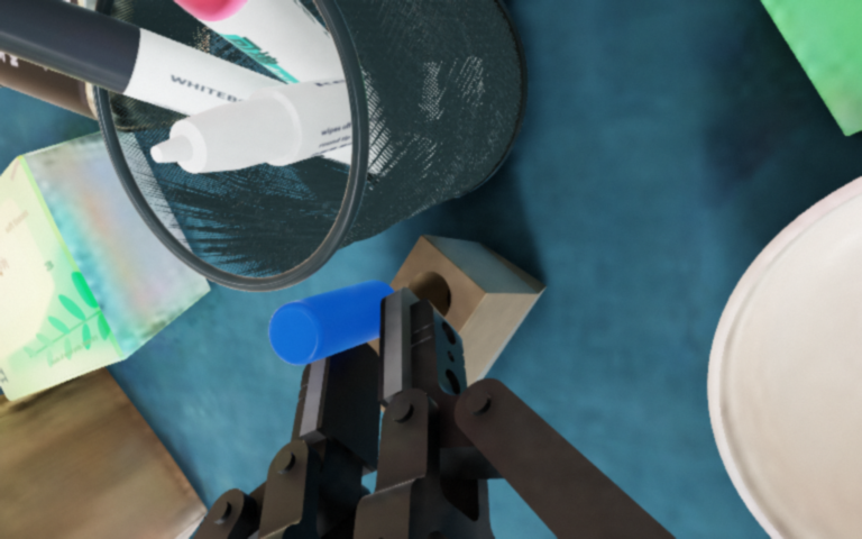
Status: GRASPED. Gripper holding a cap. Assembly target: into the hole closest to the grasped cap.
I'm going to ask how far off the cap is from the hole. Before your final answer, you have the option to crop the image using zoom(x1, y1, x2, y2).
zoom(200, 160, 570, 530)
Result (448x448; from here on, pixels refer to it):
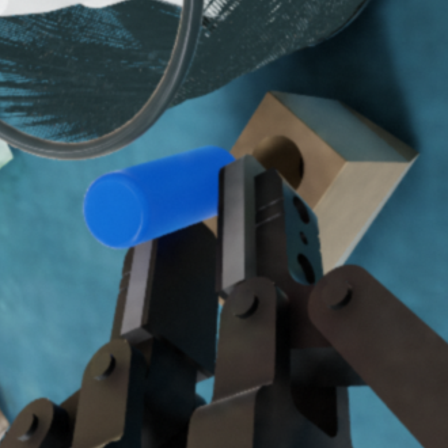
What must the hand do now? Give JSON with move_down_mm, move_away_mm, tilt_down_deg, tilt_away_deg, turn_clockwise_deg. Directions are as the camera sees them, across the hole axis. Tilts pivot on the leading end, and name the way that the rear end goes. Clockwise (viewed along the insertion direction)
{"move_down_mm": -2.9, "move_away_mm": -0.5, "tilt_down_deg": -7, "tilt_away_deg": 13, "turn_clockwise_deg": 0}
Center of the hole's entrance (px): [276, 167]
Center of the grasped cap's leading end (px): [211, 180]
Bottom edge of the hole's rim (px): [276, 200]
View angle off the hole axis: 34°
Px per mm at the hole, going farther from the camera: 3.1
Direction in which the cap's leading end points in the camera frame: [0.35, -0.08, 0.93]
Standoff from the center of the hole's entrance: 26.5 mm
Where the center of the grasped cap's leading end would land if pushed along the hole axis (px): [274, 178]
